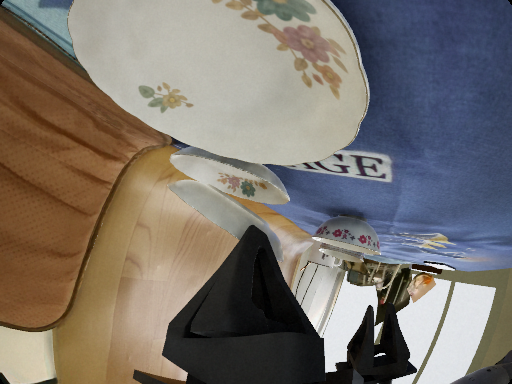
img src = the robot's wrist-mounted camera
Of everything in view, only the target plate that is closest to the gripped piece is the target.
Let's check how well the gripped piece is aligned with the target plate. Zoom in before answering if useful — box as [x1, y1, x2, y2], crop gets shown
[80, 50, 380, 350]
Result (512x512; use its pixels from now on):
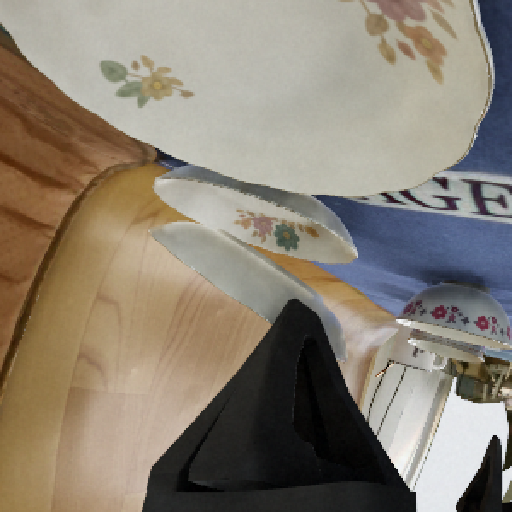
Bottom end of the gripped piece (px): (269, 263)
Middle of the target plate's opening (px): (252, 226)
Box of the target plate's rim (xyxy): [156, 179, 352, 262]
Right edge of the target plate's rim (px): (349, 260)
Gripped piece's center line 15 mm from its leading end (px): (252, 289)
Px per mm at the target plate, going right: 1.9
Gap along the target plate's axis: 17 mm
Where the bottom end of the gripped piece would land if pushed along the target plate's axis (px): (280, 231)
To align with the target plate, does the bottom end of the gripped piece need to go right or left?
Left
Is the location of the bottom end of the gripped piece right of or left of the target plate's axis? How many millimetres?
14 mm right
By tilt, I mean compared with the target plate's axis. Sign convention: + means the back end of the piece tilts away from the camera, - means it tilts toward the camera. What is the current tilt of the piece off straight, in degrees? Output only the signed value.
+4
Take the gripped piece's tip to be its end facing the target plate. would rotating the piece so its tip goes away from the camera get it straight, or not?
yes
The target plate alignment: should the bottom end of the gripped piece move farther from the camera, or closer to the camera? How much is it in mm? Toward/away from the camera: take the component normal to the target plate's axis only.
Hard to tell from this view: probably between 4 mm closer and 15 mm farther. A closer look or another angle would help.
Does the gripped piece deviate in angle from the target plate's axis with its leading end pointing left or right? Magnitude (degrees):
15 degrees right
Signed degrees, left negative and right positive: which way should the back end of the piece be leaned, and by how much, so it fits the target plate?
+15°
